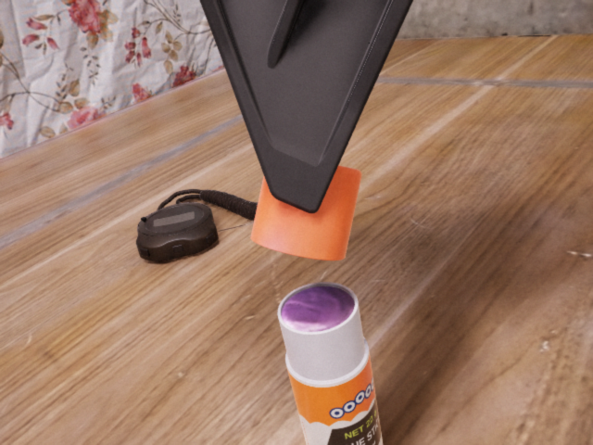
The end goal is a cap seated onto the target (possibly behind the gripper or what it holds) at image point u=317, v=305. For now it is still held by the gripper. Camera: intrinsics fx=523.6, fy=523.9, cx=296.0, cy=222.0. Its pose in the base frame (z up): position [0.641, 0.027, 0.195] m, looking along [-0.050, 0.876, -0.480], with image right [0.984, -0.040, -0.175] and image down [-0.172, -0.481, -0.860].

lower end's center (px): x=297, y=247
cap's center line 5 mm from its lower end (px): x=301, y=230
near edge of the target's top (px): x=323, y=332
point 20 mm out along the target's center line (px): x=306, y=250
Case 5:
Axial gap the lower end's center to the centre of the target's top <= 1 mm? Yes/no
no
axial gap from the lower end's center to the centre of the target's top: 21.5 mm
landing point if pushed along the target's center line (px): x=310, y=307
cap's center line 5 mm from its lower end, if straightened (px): x=294, y=232
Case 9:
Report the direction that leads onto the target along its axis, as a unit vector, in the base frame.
[0.00, 0.00, -1.00]
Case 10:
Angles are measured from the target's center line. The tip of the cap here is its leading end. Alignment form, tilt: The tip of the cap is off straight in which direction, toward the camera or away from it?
The tip is off straight by 21° toward the camera.
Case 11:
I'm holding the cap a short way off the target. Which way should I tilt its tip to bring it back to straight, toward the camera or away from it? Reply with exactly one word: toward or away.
away
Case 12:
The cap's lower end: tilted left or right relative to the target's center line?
left
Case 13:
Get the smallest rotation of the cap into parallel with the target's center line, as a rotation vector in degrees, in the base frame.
[21, -22, 0]
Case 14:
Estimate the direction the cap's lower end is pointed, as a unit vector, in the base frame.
[-0.37, -0.35, -0.86]
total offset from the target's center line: 2.2 mm
